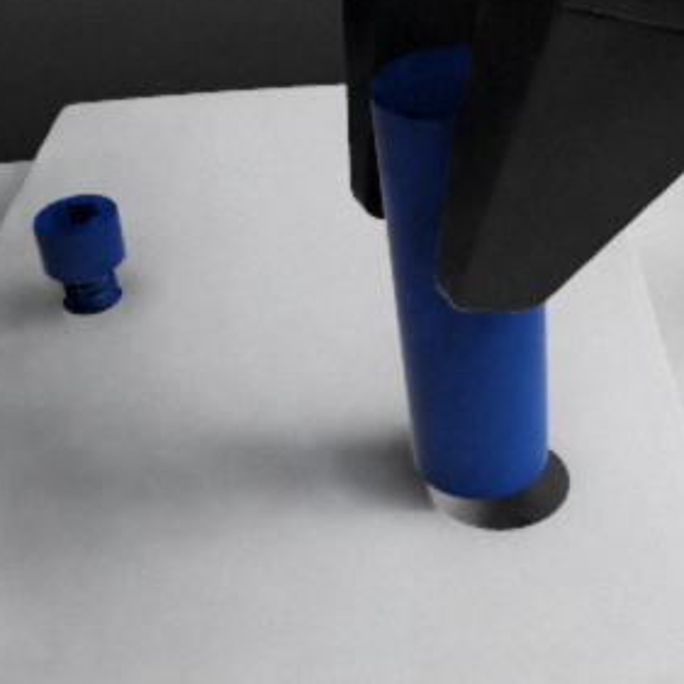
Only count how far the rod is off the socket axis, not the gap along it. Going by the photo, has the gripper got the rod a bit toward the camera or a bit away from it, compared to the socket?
A bit away from the camera, 1.9 mm.

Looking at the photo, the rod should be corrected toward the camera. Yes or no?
Yes

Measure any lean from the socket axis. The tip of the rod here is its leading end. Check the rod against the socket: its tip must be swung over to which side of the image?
Left

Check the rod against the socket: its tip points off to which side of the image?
Right

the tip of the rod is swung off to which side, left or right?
right

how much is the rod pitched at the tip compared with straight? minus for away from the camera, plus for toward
-3°

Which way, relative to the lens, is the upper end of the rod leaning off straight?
Toward the lens

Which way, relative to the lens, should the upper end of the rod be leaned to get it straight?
Away from the lens

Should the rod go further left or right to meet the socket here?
right

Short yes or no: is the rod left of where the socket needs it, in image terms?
Yes
